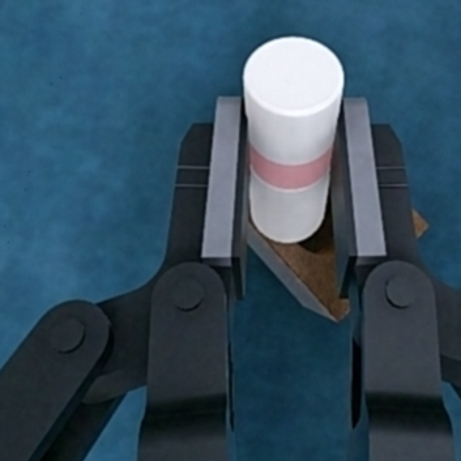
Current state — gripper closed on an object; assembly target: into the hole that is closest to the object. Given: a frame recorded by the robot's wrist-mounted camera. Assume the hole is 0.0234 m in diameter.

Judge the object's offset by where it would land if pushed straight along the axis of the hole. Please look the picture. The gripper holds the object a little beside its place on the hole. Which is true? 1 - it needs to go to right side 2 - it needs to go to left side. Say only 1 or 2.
1

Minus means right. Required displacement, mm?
-12 mm

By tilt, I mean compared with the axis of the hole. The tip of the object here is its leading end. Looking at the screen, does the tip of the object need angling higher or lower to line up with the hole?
Higher

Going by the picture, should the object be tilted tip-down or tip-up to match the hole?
tip-up

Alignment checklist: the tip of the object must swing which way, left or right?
left
